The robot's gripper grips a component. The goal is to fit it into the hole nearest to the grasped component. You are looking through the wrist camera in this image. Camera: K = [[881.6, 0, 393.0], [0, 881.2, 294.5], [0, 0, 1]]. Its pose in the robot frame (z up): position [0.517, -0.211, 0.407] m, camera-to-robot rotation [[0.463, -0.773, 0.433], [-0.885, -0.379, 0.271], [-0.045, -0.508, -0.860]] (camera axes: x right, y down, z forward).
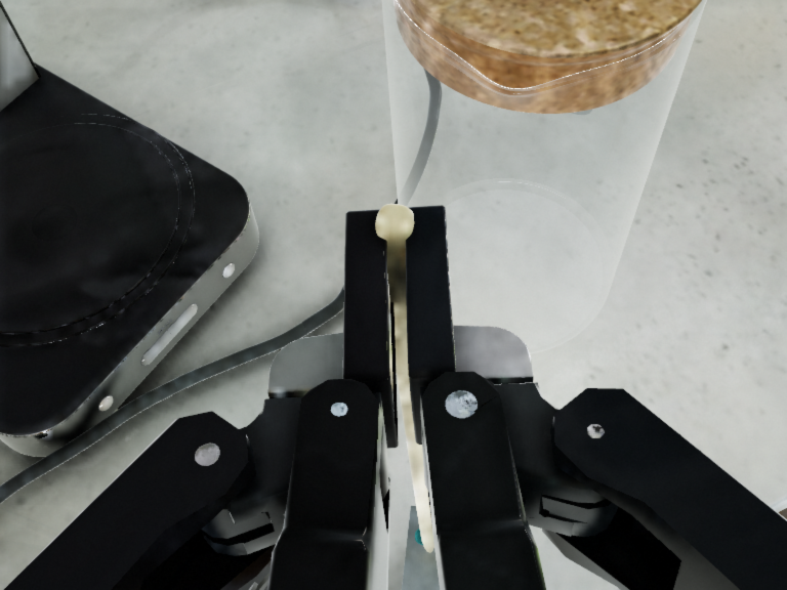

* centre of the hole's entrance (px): (423, 536)
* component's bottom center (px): (429, 549)
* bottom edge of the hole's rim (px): (423, 544)
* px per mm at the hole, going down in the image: 2.6
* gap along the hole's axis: 3 mm
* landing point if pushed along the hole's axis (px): (429, 551)
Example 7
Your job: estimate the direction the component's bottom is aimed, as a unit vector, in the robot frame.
[0.01, -0.01, -1.00]
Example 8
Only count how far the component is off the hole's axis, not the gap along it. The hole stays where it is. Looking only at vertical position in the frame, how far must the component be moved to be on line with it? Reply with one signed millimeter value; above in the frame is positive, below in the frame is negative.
+6 mm
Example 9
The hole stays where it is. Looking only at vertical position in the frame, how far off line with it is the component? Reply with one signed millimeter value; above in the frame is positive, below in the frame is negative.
-6 mm
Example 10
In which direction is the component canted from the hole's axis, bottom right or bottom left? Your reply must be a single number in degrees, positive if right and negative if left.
1.0
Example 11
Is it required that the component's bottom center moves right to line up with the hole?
no
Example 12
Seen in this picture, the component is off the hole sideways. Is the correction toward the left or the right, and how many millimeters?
Toward the left, 2 mm
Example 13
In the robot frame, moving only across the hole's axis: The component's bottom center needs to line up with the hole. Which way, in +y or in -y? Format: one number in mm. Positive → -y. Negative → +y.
-5
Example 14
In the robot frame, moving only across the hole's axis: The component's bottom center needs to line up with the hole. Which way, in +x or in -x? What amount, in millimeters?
4 mm +x
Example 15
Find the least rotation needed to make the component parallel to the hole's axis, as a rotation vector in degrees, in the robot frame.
[1, 1, 0]
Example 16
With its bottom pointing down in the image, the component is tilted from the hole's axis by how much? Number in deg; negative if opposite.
-0.4
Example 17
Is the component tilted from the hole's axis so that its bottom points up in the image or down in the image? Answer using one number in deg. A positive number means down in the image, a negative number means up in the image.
-0.4
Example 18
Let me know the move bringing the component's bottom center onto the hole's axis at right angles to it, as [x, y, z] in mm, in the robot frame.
[4.3, 4.9, 0.0]
